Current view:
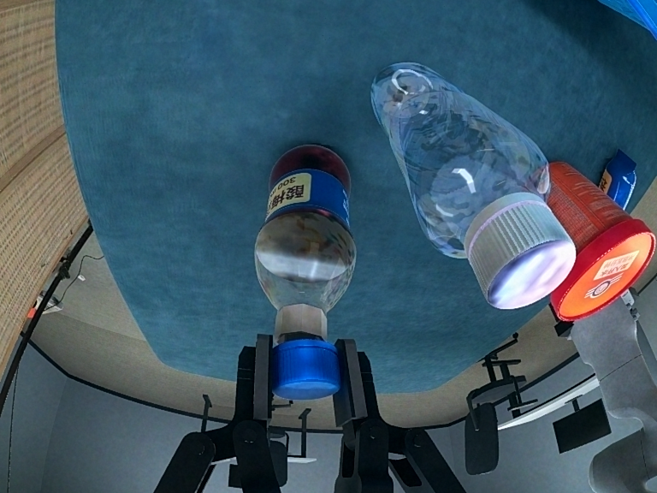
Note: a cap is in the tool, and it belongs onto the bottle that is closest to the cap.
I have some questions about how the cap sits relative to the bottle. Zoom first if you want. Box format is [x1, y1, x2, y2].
[260, 320, 370, 430]
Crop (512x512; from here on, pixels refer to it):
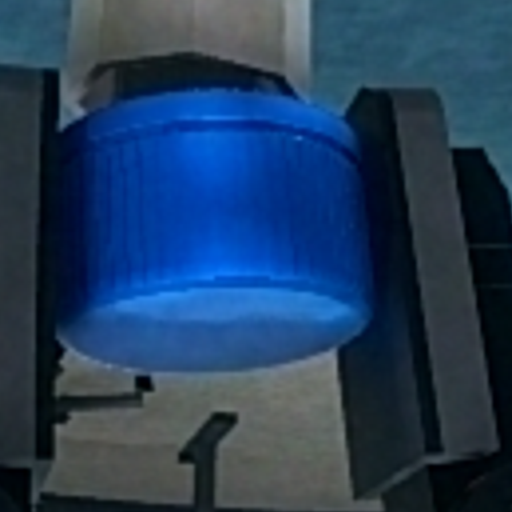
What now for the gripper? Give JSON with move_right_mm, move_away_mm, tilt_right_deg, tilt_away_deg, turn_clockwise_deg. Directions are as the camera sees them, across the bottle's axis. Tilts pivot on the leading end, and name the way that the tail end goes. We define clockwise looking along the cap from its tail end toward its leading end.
{"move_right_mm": -1.7, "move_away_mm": 3.3, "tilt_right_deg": -5, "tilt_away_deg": 1, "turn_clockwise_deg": 0}
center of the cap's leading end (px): (201, 160)
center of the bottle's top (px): (186, 110)
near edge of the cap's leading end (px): (205, 87)
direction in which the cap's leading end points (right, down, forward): [-0.10, -0.70, 0.71]
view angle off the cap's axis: 65 degrees
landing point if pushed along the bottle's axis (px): (203, 96)
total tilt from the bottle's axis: 5 degrees
